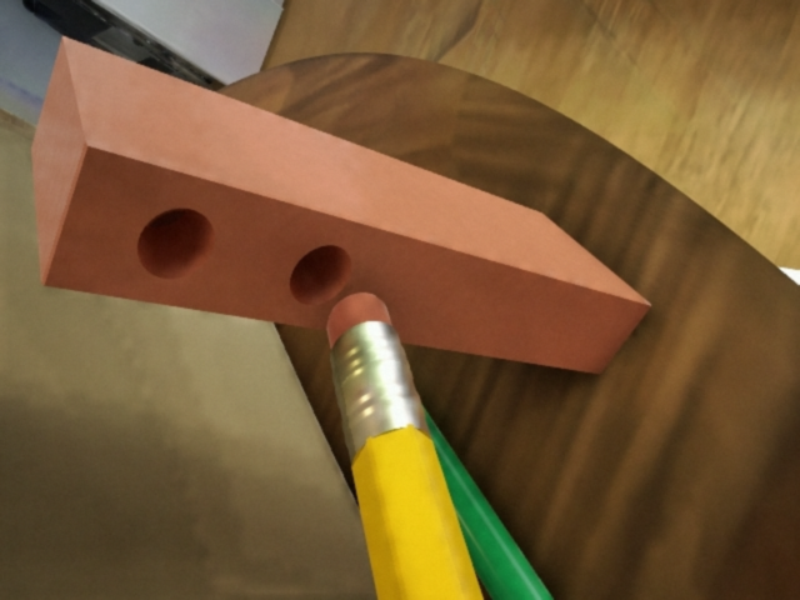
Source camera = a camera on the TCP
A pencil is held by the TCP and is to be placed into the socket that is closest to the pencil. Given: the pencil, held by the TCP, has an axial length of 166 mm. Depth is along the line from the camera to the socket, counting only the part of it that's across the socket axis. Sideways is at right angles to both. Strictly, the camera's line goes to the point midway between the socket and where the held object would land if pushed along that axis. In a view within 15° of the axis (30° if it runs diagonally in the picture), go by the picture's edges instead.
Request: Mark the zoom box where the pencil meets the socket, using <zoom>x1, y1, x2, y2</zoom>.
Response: <zoom>210, 140, 600, 530</zoom>
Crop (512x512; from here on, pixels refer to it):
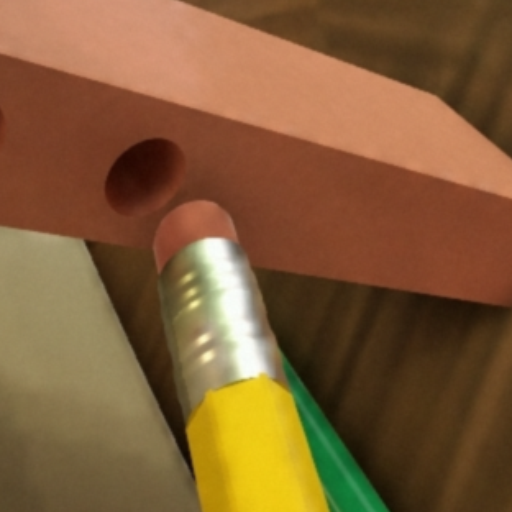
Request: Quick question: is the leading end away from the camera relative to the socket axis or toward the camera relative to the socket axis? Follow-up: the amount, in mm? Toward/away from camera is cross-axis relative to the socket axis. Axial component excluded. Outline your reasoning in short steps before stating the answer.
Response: Leading end at (190, 227), socket at (146, 178)
Gap along the axis ≈ 11.1 mm
Pushed straight in, it lands at (144, 154)
Its miss has a component of 21.1 px toward the camera
Scale that way ≈ 8.71 px/mm
Offset = 21.1 / 8.71 = 2.4 mm
So: 2.4 mm toward
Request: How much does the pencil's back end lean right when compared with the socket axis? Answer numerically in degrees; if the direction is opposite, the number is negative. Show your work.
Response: Leading end at (190, 227)
20 mm back along its center line: (245, 433)
If it were straight, that would be at (308, 411)
The difference has a component of 64.9 px left
At about 15.91 px/mm, that's 64.9 / 15.91 = 4.1 mm
Its back end leans asin(4.1 / 20) = 12° that way, so its leading end points right
So: -12
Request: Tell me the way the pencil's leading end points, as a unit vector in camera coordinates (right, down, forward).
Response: [-0.22, -0.63, 0.74]
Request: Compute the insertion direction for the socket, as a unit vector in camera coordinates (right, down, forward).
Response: [-0.42, -0.57, 0.70]
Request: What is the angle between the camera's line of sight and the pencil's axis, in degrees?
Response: 42
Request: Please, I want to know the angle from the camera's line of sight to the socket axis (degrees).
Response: 40
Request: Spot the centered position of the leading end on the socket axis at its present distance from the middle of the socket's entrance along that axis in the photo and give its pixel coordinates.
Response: (191, 252)
